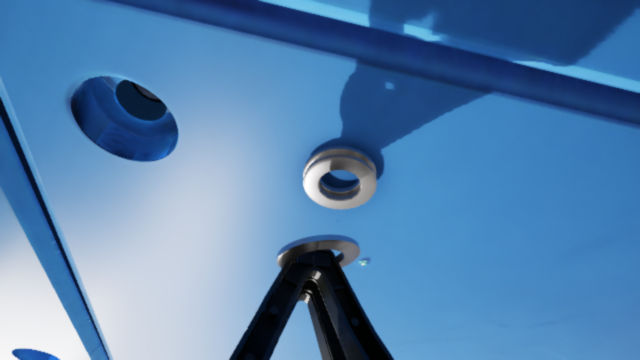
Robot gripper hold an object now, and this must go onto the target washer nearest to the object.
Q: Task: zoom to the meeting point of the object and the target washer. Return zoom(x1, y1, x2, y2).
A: zoom(240, 100, 440, 300)
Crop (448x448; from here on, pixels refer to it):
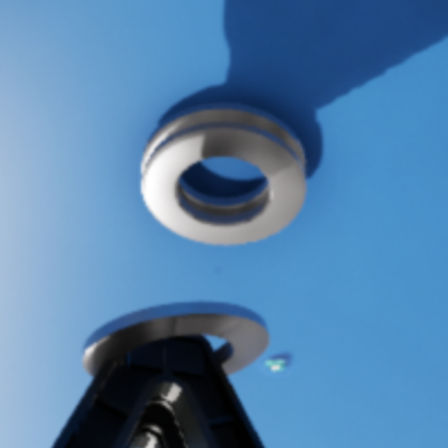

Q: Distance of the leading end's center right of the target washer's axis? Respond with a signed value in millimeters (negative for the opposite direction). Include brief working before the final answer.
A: Leading end at [175, 341], target washer at [223, 193]
Gap along the axis ≈ 30.7 mm
Pushed straight on, it lands at [186, 204]
Its miss has a component of 36.3 px left
Scale that way ≈ 5.45 px/mm
Offset = 36.3 / 5.45 = 6.7 mm
Answer: -6.7

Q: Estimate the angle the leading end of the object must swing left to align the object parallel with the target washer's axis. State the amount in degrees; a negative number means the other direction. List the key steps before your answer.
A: Leading end at [175, 341]
10 mm back along its center line: [183, 401]
If it were straight, that would be at [170, 395]
The difference has a component of 12.8 px right
At about 6.52 px/mm, that's 12.8 / 6.52 = 2.0 mm
Its tail end leans asin(2.0 / 10) = 12° that way, so its leading end points left
Answer: -12

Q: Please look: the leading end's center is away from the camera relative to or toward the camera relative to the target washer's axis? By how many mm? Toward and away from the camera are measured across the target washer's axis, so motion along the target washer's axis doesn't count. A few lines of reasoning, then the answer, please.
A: Leading end at [175, 341], target washer at [223, 193]
Gap along the axis ≈ 30.7 mm
Pushed straight on, it lands at [186, 204]
Its miss has a component of 13.3 px away from the camera
Scale that way ≈ 3.82 px/mm
Offset = 13.3 / 3.82 = 3.5 mm
Answer: away, 3.5 mm

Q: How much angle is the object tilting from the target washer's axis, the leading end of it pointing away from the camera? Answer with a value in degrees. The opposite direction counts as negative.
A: -13

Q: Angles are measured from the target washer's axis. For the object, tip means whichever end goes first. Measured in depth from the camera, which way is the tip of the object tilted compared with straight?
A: Toward the camera
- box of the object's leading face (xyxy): [81, 300, 267, 376]
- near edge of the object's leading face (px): [180, 301]
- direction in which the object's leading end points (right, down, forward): [-0.13, -0.84, 0.53]
